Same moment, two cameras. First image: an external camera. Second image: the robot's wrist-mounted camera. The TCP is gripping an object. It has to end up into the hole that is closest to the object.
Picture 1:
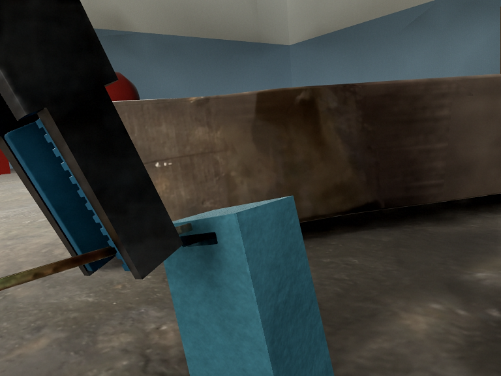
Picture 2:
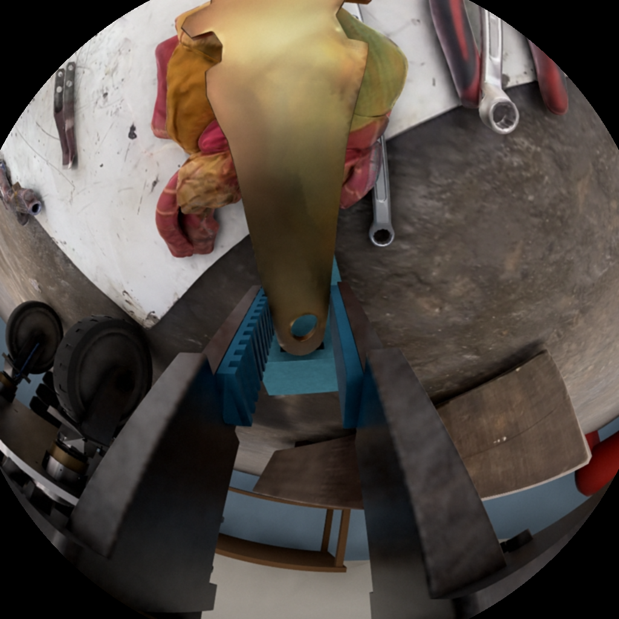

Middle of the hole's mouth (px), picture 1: [198, 240]
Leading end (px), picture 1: [189, 227]
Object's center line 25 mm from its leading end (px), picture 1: [127, 246]
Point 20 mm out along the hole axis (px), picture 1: [152, 255]
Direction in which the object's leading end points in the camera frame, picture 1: [0.66, -0.16, 0.74]
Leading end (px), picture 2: [302, 353]
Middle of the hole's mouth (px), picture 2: [302, 347]
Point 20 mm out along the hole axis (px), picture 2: [298, 316]
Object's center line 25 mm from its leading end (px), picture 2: [298, 312]
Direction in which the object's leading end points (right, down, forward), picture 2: [0.04, 0.71, 0.70]
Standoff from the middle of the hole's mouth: 2.6 mm
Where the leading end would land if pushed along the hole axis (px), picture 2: [302, 356]
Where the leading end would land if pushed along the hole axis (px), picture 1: [194, 225]

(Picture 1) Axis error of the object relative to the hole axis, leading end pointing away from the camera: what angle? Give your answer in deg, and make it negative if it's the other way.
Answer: -1

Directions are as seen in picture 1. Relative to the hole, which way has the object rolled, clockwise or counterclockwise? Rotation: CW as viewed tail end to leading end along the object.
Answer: Counterclockwise

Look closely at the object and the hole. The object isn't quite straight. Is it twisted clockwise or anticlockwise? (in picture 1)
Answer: anticlockwise
